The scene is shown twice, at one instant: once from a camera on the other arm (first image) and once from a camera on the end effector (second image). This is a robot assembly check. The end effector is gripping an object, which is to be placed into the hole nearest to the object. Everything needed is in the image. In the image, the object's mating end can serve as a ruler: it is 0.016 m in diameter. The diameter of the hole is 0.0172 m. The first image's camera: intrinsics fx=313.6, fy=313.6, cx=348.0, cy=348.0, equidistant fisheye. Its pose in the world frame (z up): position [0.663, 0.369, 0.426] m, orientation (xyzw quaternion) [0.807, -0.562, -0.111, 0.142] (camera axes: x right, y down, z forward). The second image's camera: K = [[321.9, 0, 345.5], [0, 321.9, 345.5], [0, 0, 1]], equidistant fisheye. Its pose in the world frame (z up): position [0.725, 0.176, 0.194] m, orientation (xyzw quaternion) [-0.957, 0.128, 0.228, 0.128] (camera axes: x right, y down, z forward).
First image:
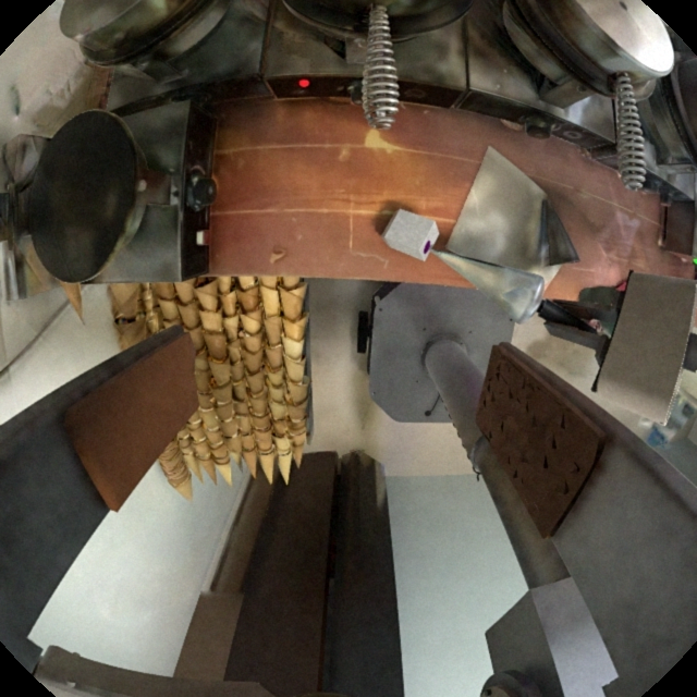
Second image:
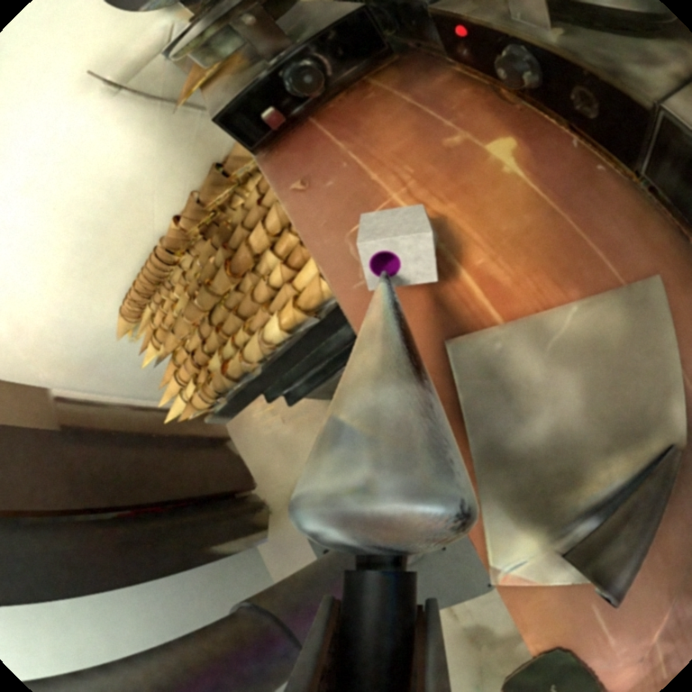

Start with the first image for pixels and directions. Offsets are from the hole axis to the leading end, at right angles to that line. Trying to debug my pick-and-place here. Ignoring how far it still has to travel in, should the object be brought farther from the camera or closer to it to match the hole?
Closer

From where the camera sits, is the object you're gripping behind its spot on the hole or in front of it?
Behind

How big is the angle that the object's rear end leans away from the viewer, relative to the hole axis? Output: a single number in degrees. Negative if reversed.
5

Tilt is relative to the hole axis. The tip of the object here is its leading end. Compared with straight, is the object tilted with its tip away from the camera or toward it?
It's tilted with its tip toward the camera.

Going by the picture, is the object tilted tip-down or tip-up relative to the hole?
tip-up
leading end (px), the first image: (429, 249)
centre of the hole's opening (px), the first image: (427, 247)
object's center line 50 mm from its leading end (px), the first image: (465, 266)
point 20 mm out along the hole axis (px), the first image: (440, 252)
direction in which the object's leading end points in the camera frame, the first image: [-0.82, -0.48, 0.32]
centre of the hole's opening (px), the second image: (385, 264)
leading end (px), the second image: (384, 271)
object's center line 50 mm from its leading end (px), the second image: (385, 330)
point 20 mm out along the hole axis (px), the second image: (385, 281)
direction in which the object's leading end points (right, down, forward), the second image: [0.07, -0.76, 0.65]
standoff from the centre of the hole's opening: 4 mm
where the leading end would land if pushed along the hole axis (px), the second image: (384, 268)
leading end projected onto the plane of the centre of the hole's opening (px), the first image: (427, 248)
